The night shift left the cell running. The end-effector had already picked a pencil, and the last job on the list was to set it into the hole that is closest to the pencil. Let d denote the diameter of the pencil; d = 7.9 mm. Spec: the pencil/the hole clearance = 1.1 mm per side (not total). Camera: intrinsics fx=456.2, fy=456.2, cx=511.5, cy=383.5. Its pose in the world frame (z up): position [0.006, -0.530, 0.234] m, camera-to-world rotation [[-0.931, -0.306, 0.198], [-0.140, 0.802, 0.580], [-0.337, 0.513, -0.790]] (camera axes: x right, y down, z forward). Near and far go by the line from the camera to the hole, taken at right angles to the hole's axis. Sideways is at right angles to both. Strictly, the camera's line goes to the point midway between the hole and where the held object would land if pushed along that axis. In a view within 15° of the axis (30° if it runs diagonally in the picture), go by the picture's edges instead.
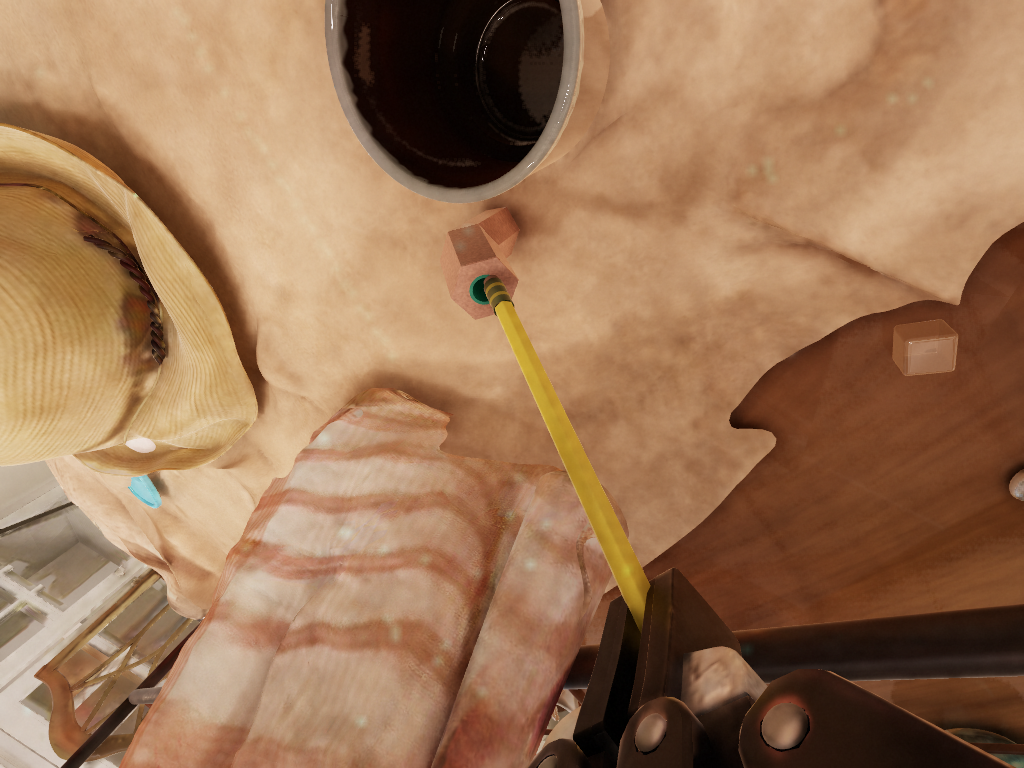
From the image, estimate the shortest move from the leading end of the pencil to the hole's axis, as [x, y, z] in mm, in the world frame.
[1.1, 4.6, 0.7]
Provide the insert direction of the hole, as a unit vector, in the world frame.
[0.56, 0.00, -0.83]
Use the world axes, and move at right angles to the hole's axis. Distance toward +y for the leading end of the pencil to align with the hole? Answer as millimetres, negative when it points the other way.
5
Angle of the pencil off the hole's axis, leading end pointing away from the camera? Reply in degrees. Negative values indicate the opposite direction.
-11
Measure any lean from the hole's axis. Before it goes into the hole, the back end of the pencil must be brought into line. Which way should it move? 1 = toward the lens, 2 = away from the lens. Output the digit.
1
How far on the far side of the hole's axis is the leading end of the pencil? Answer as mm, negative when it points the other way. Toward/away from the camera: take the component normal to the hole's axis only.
-3
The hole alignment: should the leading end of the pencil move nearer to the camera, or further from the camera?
Further
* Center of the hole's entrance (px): (485, 289)
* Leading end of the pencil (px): (490, 280)
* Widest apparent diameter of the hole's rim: 26 px
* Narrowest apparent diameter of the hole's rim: 24 px
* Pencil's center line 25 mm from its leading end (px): (510, 321)
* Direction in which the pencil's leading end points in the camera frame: [-0.30, -0.72, 0.63]
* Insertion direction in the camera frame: [-0.24, -0.60, 0.77]
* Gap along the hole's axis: 1 mm
